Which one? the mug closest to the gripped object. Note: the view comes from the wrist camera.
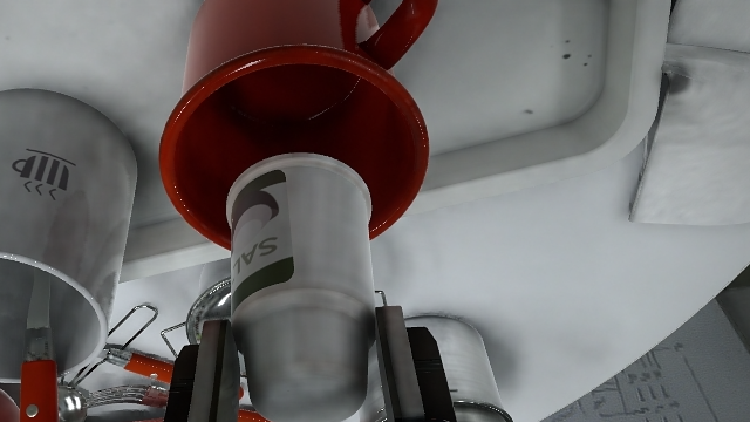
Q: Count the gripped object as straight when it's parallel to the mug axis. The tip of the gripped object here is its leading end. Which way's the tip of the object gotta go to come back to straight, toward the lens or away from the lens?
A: Away

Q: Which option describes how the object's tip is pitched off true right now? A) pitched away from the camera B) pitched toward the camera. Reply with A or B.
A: B

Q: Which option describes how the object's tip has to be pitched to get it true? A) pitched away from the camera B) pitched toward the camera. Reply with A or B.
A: A

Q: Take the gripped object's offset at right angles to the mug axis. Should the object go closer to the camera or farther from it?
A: Farther

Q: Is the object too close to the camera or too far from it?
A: Too close

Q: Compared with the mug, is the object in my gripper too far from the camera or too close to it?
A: It's too close to the camera.

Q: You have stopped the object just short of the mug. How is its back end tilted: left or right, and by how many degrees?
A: Left, 2°
